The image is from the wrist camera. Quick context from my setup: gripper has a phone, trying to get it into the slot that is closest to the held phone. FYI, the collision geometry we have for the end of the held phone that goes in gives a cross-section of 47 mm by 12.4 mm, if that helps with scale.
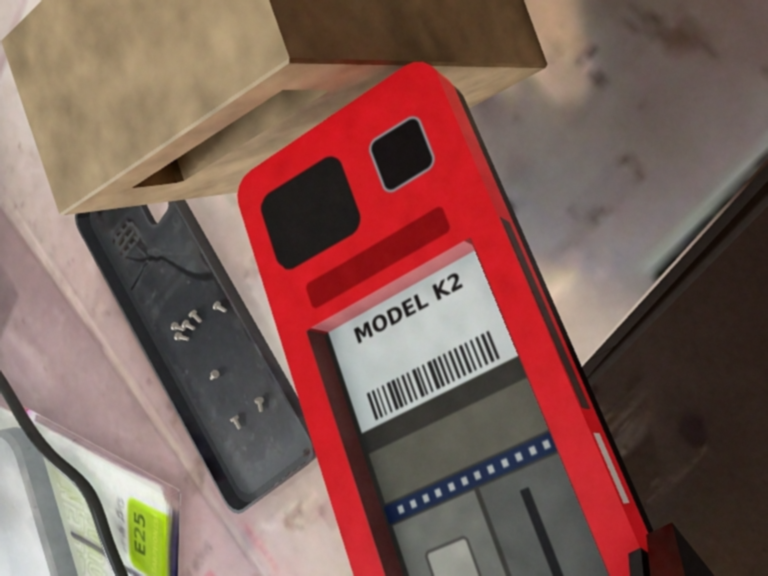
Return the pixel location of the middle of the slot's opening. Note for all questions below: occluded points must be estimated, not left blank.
x=226, y=141
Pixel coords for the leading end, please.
x=342, y=130
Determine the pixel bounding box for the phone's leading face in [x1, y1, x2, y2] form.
[237, 55, 451, 195]
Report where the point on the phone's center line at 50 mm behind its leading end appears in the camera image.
x=429, y=365
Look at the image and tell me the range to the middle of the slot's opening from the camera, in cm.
18.5 cm
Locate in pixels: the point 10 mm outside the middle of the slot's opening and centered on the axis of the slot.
x=242, y=189
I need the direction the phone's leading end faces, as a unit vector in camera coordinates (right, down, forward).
[-0.32, -0.88, 0.36]
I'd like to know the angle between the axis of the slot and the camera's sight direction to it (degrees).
76°
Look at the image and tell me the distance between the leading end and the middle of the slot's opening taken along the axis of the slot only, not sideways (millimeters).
5.9 mm
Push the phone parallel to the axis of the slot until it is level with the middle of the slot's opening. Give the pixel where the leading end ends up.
x=332, y=102
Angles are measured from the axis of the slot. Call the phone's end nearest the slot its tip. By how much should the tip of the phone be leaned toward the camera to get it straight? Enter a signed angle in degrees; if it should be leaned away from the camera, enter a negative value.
18°
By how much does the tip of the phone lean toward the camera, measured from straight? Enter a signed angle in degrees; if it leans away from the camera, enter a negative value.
-18°
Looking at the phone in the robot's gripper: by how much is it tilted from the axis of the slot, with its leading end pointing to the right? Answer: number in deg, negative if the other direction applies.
0
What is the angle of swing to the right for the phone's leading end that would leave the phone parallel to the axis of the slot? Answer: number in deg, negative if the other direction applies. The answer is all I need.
0
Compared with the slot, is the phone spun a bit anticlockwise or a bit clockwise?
clockwise
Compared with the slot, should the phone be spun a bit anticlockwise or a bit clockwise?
anticlockwise
